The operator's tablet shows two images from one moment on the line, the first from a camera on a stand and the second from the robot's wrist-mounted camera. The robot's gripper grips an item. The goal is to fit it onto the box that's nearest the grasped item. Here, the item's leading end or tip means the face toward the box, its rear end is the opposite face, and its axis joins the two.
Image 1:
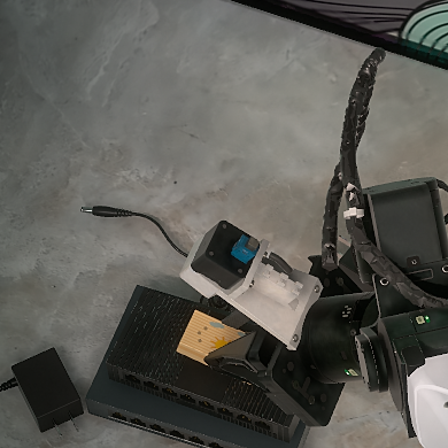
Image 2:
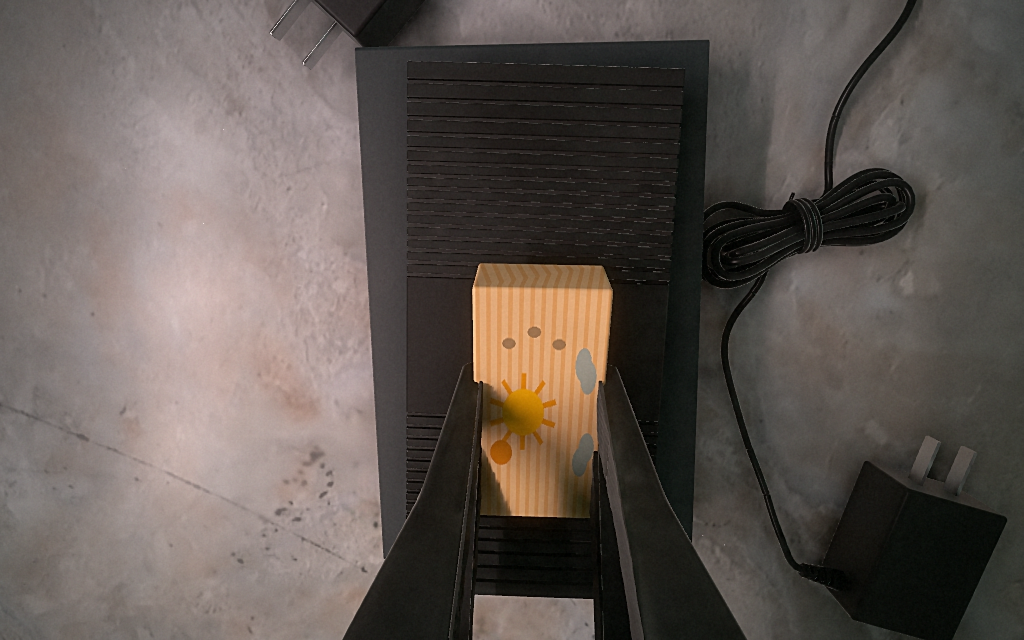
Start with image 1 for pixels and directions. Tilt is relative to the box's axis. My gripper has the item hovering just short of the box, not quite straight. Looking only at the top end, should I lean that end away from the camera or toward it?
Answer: Away from the camera.

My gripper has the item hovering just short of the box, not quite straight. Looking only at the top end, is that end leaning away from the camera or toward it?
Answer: Toward the camera.

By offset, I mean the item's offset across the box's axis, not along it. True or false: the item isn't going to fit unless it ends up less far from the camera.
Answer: False

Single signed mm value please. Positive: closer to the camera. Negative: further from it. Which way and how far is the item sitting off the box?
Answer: 2

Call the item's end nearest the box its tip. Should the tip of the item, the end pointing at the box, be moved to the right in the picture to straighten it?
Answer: Yes

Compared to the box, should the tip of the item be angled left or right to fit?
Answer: Right.

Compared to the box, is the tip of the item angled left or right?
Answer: Left.

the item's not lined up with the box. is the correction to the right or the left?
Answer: to the left

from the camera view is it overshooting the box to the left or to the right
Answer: to the right
